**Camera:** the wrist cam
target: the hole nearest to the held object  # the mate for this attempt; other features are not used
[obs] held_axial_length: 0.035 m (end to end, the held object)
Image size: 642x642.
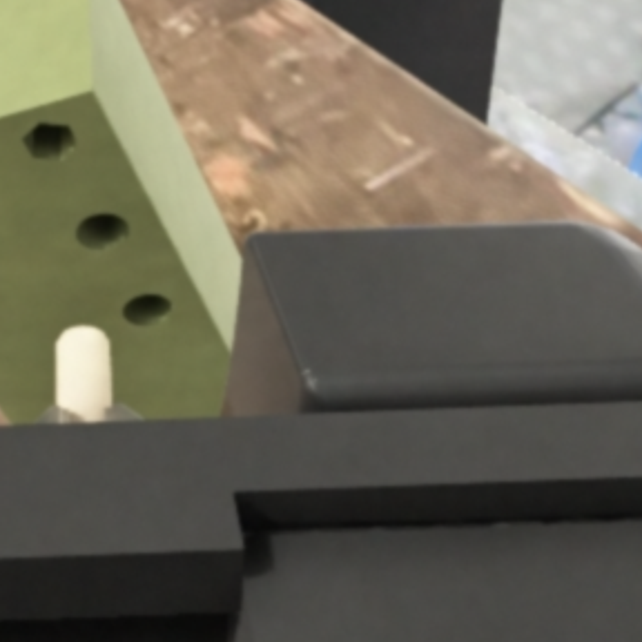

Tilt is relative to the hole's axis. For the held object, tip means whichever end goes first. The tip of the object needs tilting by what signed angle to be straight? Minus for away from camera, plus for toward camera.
-12.5°

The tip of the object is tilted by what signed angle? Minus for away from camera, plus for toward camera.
+12.5°

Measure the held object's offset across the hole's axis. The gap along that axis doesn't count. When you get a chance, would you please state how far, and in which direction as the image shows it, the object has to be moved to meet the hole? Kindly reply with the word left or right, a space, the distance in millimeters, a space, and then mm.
right 3.9 mm

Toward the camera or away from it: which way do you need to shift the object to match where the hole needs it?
Toward

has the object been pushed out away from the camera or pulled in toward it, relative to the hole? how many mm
pushed out away from the camera, 4.5 mm
